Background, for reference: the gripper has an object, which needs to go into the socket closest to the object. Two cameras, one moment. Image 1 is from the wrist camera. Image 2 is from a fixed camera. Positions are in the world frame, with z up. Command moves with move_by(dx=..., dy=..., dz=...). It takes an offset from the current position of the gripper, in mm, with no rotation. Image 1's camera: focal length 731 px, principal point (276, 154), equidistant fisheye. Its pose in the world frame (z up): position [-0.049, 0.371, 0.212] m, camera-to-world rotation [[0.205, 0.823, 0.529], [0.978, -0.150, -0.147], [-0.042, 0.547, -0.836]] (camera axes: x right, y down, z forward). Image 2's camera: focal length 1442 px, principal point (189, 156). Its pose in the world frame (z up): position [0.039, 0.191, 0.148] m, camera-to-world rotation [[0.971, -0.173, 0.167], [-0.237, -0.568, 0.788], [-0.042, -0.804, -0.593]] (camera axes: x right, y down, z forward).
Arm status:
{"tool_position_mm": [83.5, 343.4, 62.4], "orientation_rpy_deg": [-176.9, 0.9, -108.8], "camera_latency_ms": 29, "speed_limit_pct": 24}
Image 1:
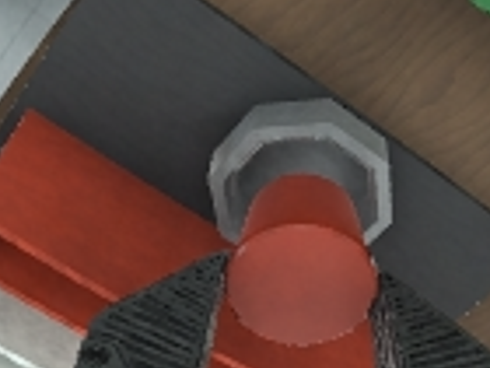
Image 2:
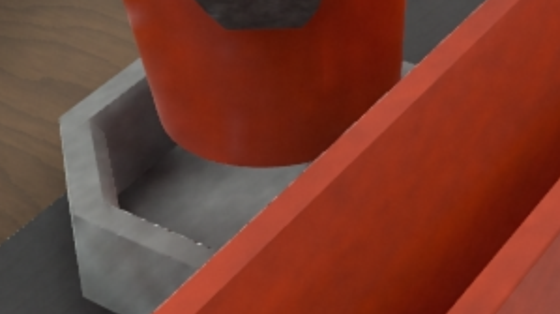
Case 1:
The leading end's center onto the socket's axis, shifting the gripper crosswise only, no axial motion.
move_by(dx=-1.8, dy=0.1, dz=0.0)
